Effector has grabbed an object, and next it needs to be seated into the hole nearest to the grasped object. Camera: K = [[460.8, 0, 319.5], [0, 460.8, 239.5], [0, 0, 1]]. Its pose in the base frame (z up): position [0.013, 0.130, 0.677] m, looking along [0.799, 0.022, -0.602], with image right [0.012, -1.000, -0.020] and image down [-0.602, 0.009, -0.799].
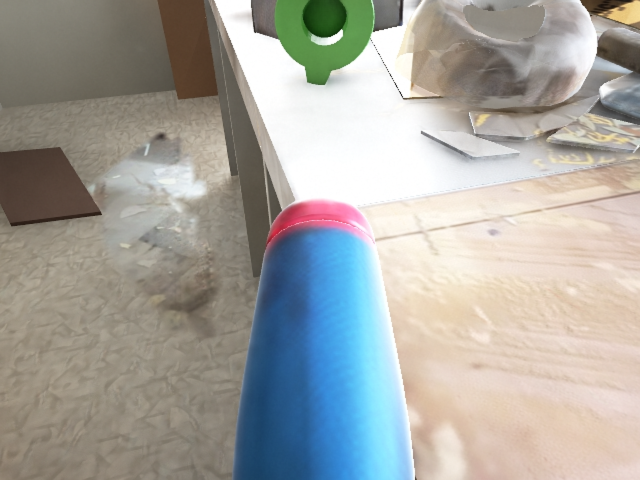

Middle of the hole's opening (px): (324, 20)
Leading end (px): (320, 224)
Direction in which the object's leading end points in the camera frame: [-0.01, -0.72, 0.70]
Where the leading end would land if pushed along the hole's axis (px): (324, 13)
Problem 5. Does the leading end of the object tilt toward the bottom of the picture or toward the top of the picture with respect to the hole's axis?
Up
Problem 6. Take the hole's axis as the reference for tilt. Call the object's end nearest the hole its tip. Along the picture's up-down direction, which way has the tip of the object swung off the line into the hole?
Upward
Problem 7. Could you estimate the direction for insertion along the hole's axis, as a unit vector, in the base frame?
[1.00, 0.00, 0.00]
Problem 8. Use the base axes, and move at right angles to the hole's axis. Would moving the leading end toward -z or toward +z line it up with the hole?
-z
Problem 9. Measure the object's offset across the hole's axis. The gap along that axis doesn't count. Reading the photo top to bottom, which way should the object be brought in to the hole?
Toward the bottom
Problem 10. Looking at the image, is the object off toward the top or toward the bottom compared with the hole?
It's off toward the top of the image.
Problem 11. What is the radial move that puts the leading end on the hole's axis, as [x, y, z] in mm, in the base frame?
[0.0, 0.2, -4.4]
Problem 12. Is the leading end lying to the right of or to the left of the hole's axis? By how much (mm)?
Right, 0.1 mm
